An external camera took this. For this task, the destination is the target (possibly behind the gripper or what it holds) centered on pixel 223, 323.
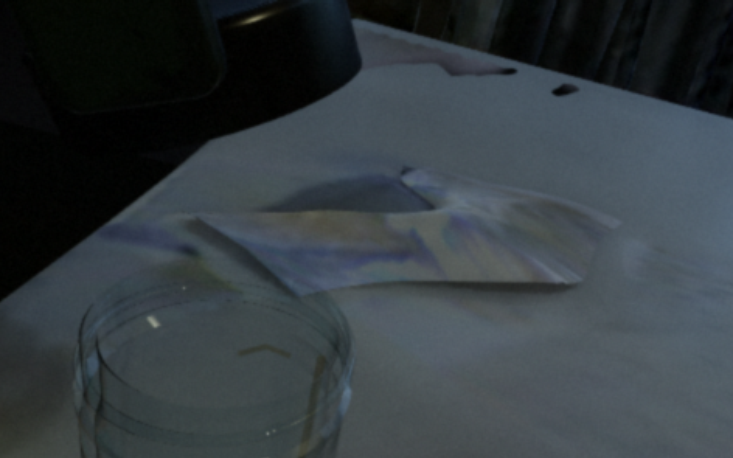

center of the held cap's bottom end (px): [218, 96]
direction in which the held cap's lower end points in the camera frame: [0.18, 0.81, 0.55]
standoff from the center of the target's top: 32.4 mm
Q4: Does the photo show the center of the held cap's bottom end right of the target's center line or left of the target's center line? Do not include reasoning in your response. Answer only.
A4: left
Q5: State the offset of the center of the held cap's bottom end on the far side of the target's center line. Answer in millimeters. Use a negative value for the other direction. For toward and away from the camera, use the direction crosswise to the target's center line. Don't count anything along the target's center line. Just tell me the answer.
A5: +20.8
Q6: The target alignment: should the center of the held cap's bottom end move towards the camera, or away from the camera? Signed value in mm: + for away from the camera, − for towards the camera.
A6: -20.8
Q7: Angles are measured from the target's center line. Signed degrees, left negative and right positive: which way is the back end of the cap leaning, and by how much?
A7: -21.5°
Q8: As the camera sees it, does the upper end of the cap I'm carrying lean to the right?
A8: No
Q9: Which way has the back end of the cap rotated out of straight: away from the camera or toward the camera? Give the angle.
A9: Away from the camera, 7.6°
